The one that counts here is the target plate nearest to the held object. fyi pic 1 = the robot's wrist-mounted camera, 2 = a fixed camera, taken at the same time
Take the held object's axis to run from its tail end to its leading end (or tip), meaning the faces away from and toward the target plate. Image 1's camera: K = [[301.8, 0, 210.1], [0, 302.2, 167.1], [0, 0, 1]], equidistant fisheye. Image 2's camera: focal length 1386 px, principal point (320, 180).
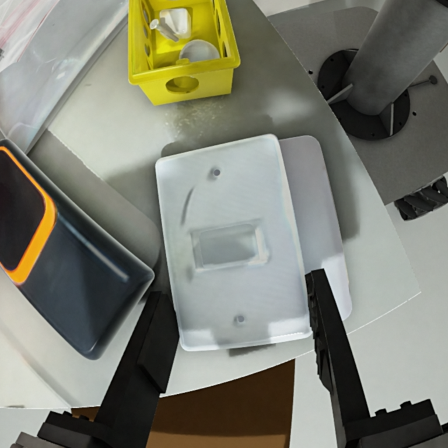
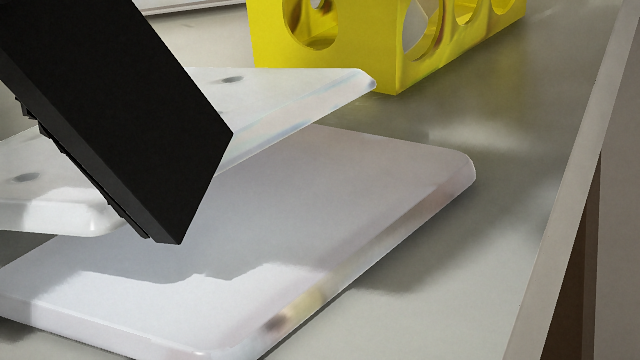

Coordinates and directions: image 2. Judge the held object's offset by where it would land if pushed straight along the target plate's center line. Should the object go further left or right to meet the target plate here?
right
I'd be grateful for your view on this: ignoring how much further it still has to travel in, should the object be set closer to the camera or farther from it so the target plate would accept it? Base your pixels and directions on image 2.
closer
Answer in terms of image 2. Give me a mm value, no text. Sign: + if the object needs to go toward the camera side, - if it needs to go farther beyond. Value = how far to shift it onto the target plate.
20
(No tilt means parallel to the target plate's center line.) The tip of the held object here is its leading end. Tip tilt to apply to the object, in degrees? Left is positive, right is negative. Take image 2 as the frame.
+6°
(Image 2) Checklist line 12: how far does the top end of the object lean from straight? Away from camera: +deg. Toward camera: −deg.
6°
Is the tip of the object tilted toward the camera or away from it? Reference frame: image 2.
toward
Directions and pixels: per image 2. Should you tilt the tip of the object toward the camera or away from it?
away
